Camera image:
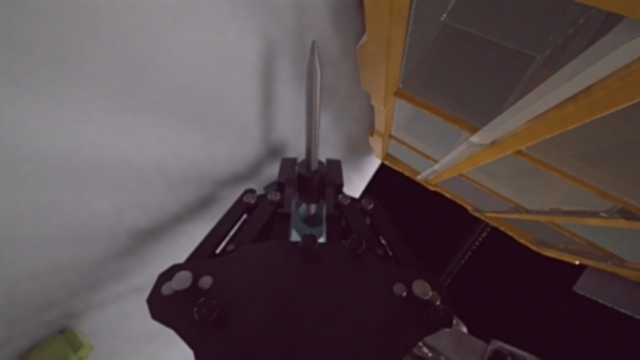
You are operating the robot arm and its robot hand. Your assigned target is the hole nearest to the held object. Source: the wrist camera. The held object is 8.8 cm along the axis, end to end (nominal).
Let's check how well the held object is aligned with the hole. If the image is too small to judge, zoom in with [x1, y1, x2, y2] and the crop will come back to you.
[250, 130, 390, 270]
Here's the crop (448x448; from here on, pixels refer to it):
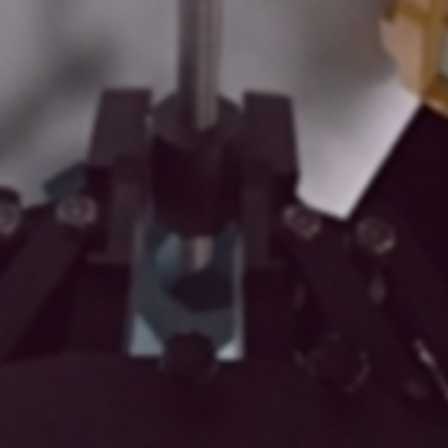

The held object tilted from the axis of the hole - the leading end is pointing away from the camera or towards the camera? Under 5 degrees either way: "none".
towards

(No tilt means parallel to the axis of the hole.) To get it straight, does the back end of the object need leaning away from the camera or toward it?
Toward the camera
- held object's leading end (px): [193, 264]
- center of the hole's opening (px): [206, 264]
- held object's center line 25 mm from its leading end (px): [195, 165]
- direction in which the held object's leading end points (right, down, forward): [-0.04, 0.73, 0.68]
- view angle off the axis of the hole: 21 degrees
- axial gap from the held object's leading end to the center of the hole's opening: 1.3 mm
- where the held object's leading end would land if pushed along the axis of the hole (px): [193, 267]
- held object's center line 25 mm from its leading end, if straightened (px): [193, 204]
